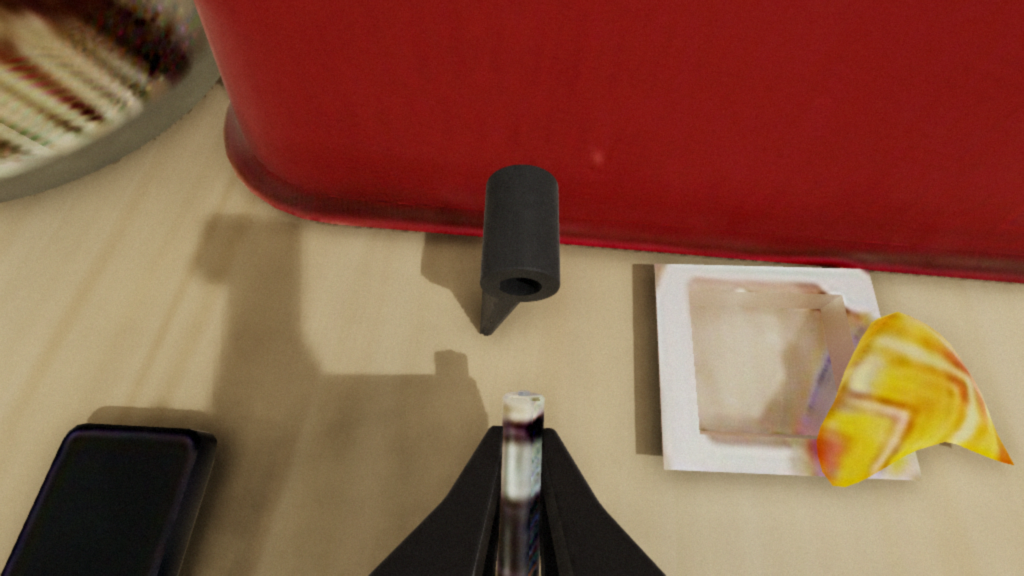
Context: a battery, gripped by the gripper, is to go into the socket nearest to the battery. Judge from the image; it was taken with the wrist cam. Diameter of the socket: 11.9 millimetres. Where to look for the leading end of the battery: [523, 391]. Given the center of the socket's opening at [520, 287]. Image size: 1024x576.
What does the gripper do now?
Tilt the battery's back end 20.2 deg towards the camera, pivoting on its leading end. Move the battery 1.5 mm left. Then slide it straight in.
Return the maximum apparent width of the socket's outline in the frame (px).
43
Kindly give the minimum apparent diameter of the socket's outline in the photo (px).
18
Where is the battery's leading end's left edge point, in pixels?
[503, 390]
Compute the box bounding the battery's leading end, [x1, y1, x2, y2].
[503, 387, 544, 394]
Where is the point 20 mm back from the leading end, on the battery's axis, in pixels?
[521, 474]
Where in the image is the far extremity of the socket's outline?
[519, 295]
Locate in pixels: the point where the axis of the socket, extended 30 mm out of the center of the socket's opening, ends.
[517, 397]
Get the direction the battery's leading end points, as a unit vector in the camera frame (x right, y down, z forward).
[0.04, -1.00, 0.07]
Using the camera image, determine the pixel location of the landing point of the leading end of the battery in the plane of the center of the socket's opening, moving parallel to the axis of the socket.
[525, 286]
